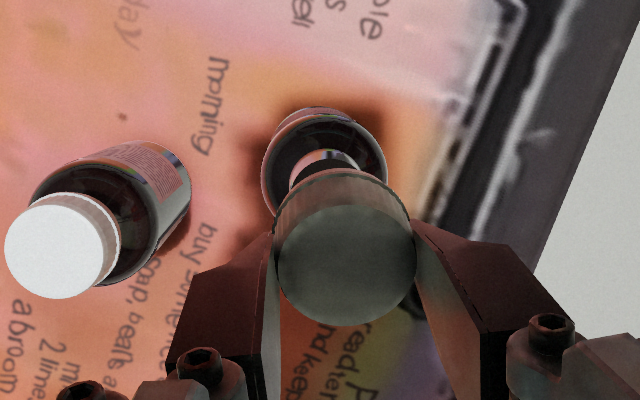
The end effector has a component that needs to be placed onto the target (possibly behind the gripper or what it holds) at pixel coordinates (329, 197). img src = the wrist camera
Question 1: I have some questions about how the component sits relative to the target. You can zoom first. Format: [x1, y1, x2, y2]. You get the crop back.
[230, 130, 420, 320]
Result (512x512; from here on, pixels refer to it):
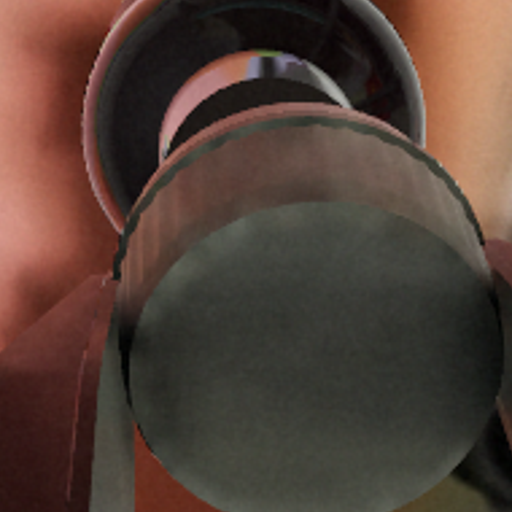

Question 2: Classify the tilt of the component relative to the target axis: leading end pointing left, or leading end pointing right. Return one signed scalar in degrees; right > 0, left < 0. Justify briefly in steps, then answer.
Leading end at (294, 260)
10 mm back along its center line: (305, 316)
If it were straight, that would be at (303, 290)
The difference has a component of 2.7 px right
At about 12.83 px/mm, that's 2.7 / 12.83 = 0.2 mm
Its tail end leans asin(0.2 / 10) = 1° that way, so its leading end points left
Answer: -1

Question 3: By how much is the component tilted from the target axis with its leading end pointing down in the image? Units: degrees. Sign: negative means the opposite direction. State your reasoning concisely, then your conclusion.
Leading end at (294, 260)
10 mm back along its center line: (305, 316)
If it were straight, that would be at (303, 290)
The difference has a component of 26.6 px down in the image
At about 12.44 px/mm, that's 26.6 / 12.44 = 2.1 mm
Its tail end leans asin(2.1 / 10) = 12° that way, so its leading end points up in the image
Answer: -12

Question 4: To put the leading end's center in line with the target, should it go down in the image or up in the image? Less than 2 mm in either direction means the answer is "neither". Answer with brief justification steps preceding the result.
Leading end at (294, 260), target at (268, 183)
Gap along the axis ≈ 31.9 mm
Pushed straight on, it lands at (273, 187)
Its miss has a component of 3.9 px down in the image
Scale that way ≈ 9.6 px/mm
Offset = 3.9 / 9.6 = 0.4 mm
Answer: neither

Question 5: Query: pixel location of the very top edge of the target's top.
(269, 76)

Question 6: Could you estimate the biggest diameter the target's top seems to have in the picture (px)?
214

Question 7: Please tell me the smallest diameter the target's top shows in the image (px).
207

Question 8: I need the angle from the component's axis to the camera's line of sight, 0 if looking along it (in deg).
26

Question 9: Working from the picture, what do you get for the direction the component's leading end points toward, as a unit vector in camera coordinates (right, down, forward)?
[-0.06, -0.40, 0.92]
